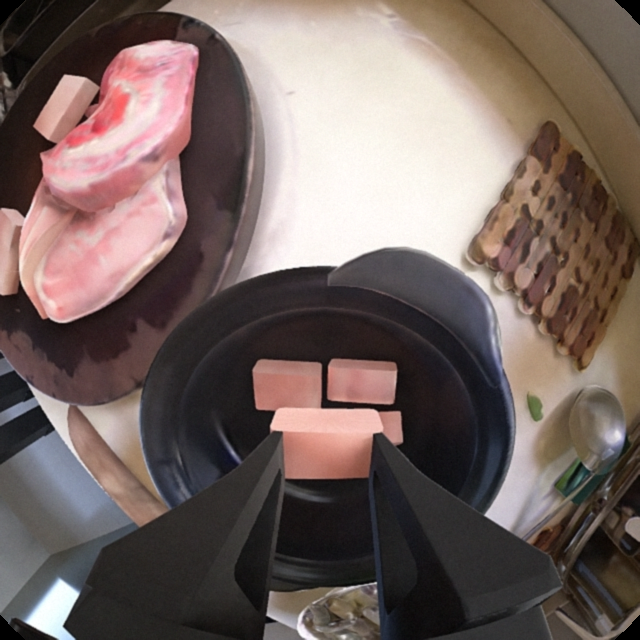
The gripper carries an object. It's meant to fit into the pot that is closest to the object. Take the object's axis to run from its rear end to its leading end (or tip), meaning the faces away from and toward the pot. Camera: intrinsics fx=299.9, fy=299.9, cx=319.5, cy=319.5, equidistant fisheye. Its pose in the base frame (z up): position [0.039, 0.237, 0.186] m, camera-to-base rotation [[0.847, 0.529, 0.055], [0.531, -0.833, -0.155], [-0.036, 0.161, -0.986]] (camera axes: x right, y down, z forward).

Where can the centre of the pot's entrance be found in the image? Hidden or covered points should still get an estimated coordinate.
[320, 481]
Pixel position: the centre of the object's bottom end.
[326, 431]
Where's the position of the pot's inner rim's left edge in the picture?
[147, 456]
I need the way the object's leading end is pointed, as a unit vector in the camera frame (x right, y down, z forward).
[0.03, -0.14, 0.99]
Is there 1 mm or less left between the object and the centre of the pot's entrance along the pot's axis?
yes
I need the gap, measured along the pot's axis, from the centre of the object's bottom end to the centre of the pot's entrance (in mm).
0.9 mm
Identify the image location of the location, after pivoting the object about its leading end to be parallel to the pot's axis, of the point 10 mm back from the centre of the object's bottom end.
[326, 444]
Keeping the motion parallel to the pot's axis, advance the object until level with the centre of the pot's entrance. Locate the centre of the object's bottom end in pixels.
[327, 430]
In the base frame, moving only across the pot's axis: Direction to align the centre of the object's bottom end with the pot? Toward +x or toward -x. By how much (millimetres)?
+x, 12.2 mm
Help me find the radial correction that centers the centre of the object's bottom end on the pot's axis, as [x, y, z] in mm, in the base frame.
[12.2, -24.9, 0.0]
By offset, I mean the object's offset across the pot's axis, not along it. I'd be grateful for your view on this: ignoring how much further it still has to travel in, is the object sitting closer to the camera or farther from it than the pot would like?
closer
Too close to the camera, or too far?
Too close.
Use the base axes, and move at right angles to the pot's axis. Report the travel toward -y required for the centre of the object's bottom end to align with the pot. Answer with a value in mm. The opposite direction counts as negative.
24.9
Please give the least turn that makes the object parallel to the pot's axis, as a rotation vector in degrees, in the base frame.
[1, 0, 0]
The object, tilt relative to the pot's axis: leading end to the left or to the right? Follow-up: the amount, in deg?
0 degrees
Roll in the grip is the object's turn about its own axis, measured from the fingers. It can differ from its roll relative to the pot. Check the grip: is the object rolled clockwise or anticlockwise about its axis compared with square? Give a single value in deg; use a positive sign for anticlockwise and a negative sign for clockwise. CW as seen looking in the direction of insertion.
1
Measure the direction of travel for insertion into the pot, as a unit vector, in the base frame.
[0.00, 0.00, -1.00]
